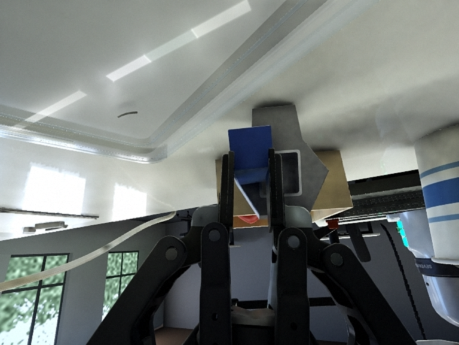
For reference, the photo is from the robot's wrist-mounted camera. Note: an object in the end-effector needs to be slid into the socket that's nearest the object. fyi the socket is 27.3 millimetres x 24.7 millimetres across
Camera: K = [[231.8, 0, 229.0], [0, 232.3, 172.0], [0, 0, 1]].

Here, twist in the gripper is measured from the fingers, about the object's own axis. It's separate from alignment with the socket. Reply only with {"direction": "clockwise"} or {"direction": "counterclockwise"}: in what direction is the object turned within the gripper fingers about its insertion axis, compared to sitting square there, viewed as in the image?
{"direction": "counterclockwise"}
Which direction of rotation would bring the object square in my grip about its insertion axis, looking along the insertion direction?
Clockwise
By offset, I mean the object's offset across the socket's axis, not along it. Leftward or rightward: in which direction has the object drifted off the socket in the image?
Leftward
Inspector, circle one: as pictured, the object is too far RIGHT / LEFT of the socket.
Left
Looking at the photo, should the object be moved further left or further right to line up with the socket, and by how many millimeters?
Further right, 18 mm
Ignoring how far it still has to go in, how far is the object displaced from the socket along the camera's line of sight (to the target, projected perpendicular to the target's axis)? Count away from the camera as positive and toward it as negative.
+2 mm
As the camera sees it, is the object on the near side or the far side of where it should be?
the far side
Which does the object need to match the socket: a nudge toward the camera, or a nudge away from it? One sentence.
It needs a nudge toward the camera.
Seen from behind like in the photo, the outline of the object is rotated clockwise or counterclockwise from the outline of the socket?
counterclockwise
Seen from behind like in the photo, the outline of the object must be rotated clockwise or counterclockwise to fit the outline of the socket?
clockwise
